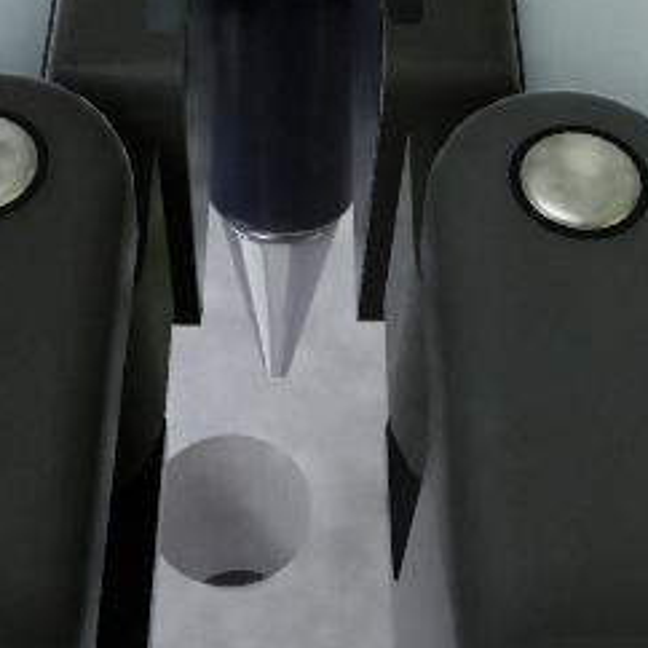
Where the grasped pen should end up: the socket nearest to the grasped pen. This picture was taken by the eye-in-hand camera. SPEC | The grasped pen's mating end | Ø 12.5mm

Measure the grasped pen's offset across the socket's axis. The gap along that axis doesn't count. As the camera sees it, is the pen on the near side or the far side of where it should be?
the near side
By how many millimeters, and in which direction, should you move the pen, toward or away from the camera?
1 mm away from the camera
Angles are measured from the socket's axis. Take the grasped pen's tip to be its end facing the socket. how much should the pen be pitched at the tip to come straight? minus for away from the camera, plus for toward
-16°
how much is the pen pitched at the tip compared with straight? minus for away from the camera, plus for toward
+16°
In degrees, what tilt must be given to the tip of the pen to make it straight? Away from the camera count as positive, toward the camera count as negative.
+16°
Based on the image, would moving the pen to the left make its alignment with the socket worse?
No
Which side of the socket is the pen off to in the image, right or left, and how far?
Right, 5 mm
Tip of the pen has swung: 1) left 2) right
1
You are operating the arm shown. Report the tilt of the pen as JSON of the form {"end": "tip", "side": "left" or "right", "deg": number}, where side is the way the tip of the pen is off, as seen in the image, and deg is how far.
{"end": "tip", "side": "left", "deg": 2}
